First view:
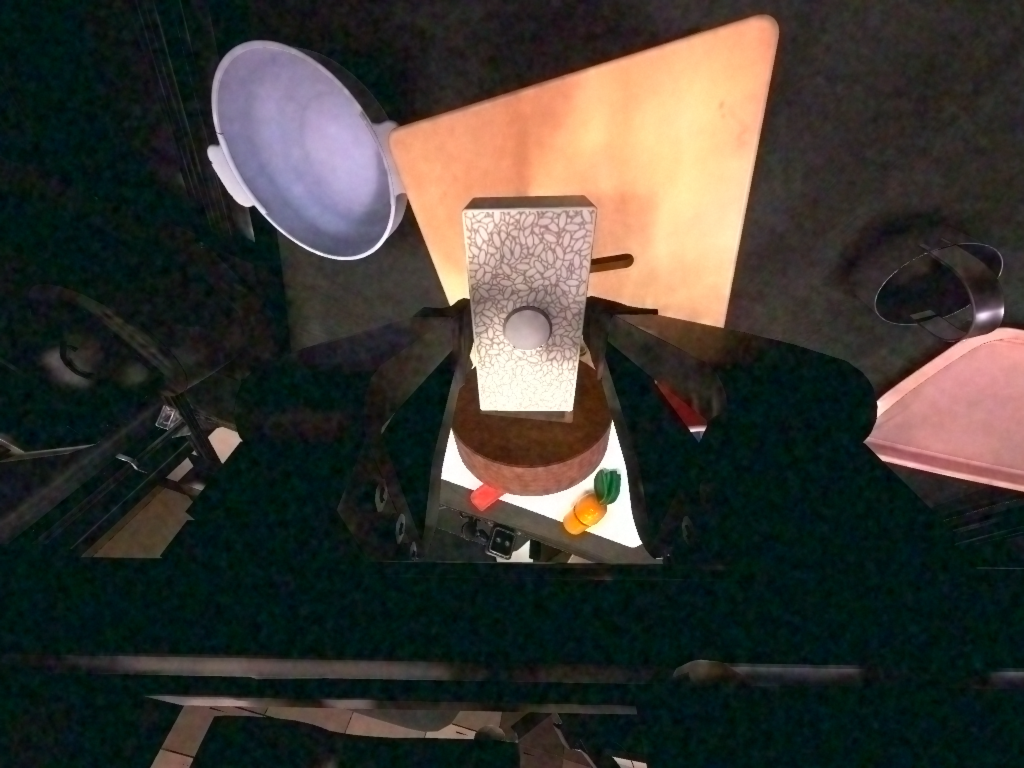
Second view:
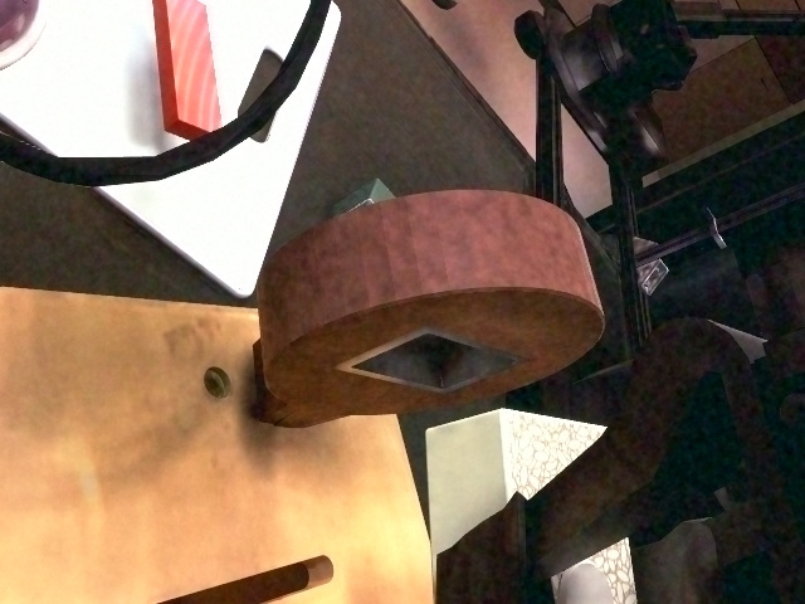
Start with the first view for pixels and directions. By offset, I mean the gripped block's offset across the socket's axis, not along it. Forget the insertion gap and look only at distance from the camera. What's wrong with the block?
Too close to the camera.
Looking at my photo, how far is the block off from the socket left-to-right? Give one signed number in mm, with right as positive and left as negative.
-1.3 mm
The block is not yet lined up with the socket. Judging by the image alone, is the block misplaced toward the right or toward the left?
Toward the left
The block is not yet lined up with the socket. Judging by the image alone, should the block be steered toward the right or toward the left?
Toward the right
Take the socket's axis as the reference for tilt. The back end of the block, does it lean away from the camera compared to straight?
Yes
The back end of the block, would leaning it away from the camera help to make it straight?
No
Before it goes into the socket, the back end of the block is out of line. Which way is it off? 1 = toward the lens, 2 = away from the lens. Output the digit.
2
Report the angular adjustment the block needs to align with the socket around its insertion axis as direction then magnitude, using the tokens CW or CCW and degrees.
CW 10
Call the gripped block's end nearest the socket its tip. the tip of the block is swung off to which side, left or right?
left
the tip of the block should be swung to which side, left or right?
right
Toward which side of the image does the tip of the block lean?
Left
